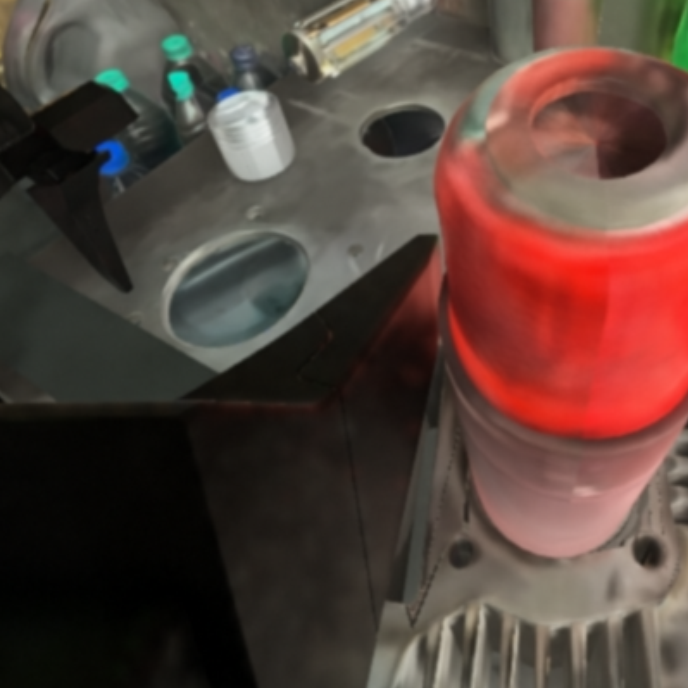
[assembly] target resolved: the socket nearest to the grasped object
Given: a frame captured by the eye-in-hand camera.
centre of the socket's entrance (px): x=549, y=461
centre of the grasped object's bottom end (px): x=552, y=461
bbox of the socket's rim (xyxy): [470, 384, 629, 554]
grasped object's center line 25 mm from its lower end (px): x=555, y=434
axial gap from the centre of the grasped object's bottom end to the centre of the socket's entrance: 6.2 mm
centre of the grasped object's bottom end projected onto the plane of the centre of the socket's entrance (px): x=551, y=469

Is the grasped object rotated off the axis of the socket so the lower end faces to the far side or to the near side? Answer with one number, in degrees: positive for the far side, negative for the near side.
6

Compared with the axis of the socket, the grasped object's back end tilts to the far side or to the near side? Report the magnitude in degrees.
6° to the near side

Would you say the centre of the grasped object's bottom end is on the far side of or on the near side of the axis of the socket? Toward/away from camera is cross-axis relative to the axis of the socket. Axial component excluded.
near side
